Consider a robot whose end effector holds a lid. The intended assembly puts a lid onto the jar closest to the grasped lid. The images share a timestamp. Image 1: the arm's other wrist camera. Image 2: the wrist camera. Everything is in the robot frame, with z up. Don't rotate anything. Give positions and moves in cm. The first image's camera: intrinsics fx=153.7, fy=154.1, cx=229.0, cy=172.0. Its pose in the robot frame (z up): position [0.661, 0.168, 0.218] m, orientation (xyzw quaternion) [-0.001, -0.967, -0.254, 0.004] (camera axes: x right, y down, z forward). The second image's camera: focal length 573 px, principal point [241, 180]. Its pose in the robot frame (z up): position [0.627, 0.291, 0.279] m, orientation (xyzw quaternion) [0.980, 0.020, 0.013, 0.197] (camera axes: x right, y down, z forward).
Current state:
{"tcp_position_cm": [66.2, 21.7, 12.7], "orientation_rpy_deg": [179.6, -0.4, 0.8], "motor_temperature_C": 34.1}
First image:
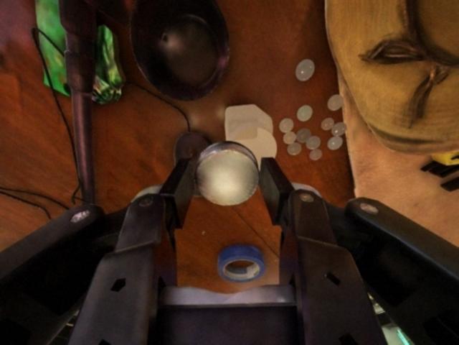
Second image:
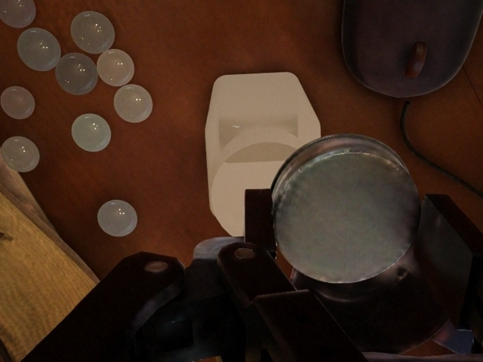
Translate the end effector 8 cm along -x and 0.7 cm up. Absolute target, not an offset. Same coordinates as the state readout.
[58.2, 21.7, 13.4]
